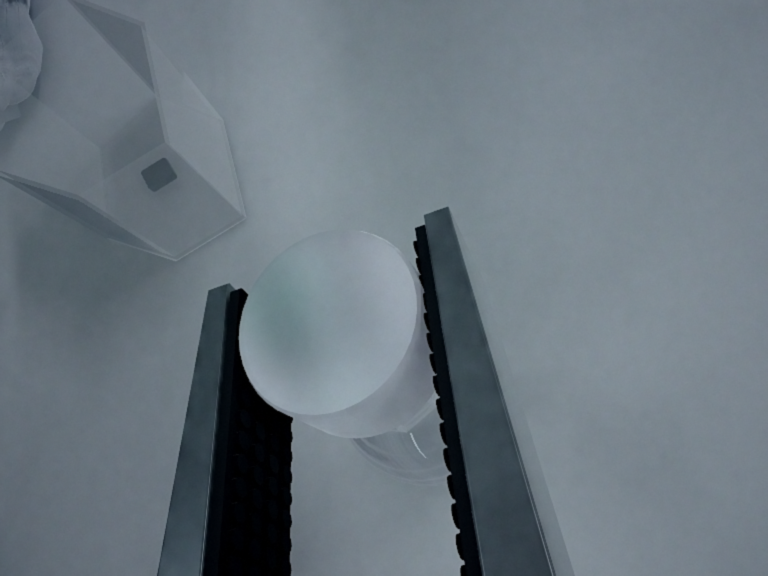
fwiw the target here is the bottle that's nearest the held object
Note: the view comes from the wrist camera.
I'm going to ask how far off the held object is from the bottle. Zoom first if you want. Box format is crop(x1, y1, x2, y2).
crop(210, 140, 560, 490)
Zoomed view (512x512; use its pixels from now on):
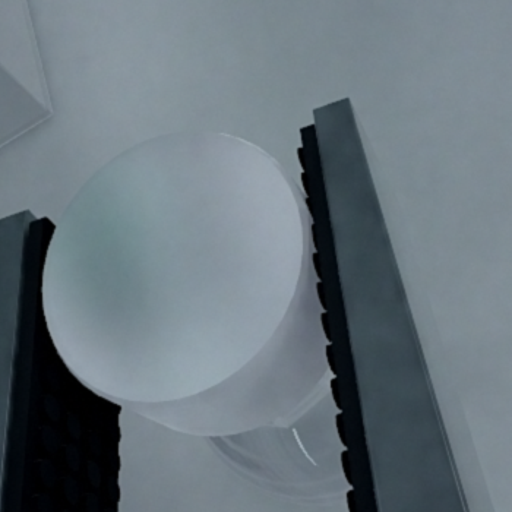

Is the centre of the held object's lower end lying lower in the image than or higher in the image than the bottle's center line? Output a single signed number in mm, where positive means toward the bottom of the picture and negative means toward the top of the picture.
0.8

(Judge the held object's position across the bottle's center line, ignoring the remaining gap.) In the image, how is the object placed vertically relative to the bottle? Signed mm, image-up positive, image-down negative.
-0.8 mm

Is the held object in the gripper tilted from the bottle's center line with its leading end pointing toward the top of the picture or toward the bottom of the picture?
Down

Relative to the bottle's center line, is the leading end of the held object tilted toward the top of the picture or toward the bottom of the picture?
Down

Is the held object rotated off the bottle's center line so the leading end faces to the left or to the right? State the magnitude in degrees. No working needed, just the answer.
Right, 11.5°

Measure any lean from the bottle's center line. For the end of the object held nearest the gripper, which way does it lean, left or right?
left

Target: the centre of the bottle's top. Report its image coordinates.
(250, 344)

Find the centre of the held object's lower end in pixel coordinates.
(228, 308)

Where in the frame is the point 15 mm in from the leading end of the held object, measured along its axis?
(179, 269)

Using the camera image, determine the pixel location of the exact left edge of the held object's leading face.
(114, 319)

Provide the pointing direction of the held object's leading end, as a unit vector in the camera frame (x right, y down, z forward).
[0.35, 0.38, 0.86]

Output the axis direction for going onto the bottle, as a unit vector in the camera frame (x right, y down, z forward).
[0.16, 0.25, 0.96]

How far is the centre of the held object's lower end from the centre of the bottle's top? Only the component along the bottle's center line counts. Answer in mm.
Can't tell exactly when looking along the axis: probably 37 to 55 mm. A side view would settle it.

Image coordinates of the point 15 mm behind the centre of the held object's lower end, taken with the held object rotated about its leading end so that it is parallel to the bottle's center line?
(204, 287)

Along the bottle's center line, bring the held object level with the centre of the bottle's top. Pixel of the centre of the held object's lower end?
(276, 348)

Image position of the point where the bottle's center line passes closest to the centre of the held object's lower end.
(195, 303)

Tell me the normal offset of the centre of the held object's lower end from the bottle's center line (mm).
4.5 mm
